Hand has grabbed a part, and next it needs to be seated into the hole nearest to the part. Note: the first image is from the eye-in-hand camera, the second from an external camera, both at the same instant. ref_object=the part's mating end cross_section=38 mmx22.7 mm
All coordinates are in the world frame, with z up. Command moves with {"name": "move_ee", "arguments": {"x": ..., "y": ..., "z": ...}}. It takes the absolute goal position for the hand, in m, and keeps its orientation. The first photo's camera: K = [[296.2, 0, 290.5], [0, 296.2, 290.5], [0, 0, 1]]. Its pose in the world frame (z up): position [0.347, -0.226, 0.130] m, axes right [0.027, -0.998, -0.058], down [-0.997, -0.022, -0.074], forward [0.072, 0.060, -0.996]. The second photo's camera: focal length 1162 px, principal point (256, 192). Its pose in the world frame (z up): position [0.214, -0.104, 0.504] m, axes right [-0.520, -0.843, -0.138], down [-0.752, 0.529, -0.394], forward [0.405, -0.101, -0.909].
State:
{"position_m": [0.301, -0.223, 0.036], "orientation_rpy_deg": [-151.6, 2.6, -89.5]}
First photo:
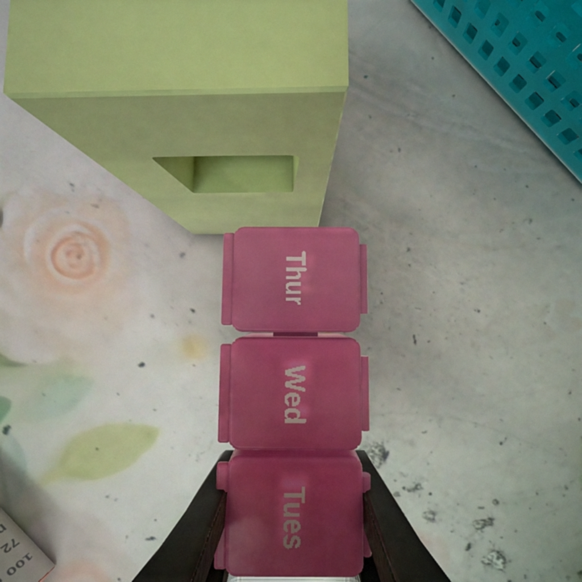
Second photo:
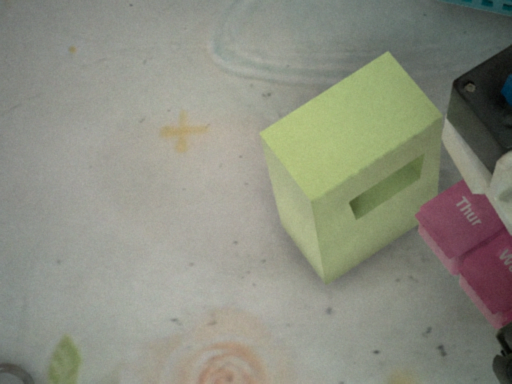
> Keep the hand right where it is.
{"name": "move_ee", "arguments": {"x": 0.301, "y": -0.223, "z": 0.036}}
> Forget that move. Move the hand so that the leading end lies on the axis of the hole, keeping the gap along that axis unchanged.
{"name": "move_ee", "arguments": {"x": 0.301, "y": -0.205, "z": 0.038}}
